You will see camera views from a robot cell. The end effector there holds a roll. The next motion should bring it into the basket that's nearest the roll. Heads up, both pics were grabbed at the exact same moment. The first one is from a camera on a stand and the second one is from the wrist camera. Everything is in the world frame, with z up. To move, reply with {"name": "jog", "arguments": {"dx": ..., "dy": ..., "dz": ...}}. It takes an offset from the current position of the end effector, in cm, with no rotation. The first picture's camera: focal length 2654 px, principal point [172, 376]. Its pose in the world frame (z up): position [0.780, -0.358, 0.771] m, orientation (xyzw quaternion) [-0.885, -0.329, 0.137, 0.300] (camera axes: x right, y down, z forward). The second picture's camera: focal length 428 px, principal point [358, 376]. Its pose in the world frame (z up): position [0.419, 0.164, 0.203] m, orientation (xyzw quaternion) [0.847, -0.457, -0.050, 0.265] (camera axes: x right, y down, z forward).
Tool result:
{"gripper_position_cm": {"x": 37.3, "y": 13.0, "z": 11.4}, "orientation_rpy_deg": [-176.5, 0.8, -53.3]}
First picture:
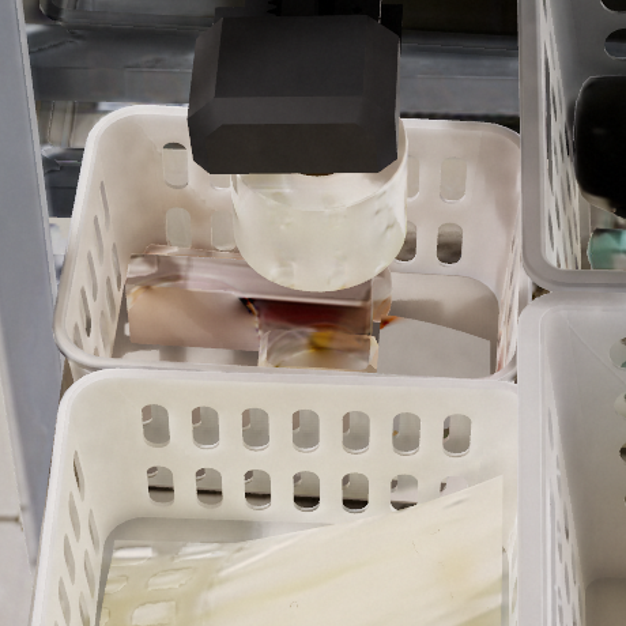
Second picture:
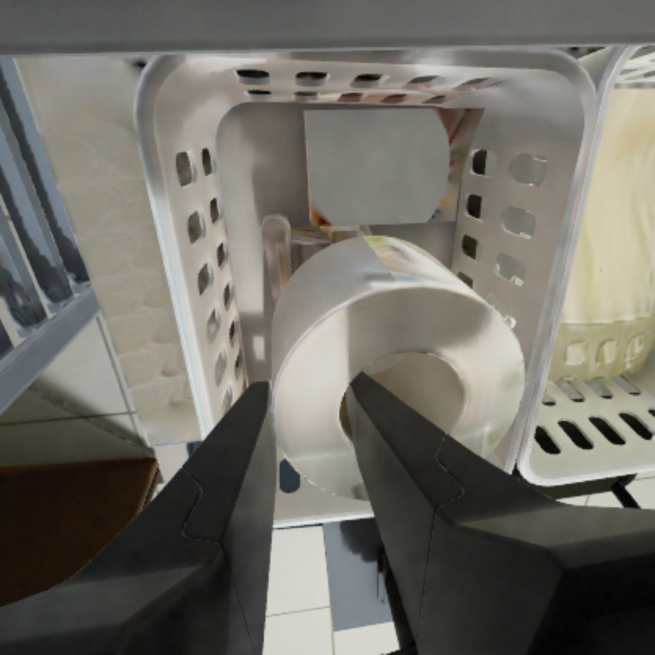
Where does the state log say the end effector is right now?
{"x": 37.3, "y": 13.0, "z": 11.4}
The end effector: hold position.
{"name": "jog", "arguments": {"dx": 0.0, "dy": 0.0, "dz": 0.0}}
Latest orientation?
[-176.5, 0.8, -53.3]
